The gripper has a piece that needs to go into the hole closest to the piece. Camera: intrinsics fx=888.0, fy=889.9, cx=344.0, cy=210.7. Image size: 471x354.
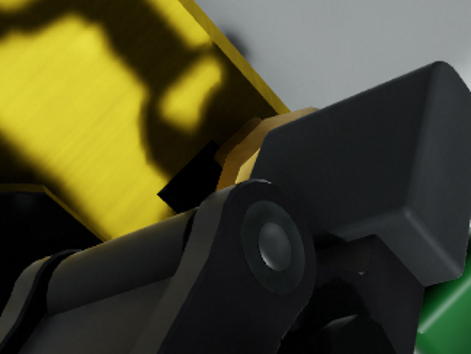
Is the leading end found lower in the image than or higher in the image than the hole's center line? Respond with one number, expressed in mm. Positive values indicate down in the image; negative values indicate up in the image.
-6
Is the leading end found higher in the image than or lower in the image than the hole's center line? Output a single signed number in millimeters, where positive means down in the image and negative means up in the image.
-6
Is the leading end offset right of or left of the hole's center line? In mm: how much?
Right, 6 mm
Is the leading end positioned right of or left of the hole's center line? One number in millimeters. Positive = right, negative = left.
6
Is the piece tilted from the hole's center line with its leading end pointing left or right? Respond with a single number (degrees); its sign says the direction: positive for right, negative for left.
1
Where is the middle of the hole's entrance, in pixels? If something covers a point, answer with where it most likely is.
[209, 191]
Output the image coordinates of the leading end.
[246, 151]
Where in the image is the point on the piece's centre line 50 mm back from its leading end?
[401, 282]
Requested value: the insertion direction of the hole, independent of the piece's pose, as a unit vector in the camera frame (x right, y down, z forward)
[-0.43, -0.32, 0.84]
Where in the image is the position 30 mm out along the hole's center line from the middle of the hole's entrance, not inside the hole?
[282, 264]
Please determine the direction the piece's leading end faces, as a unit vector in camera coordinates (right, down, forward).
[-0.42, -0.33, 0.84]
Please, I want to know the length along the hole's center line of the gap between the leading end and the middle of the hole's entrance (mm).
1 mm
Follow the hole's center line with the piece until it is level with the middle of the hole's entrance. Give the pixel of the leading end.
[244, 149]
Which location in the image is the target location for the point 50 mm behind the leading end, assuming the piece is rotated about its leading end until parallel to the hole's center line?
[405, 277]
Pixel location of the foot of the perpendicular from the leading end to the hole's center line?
[211, 193]
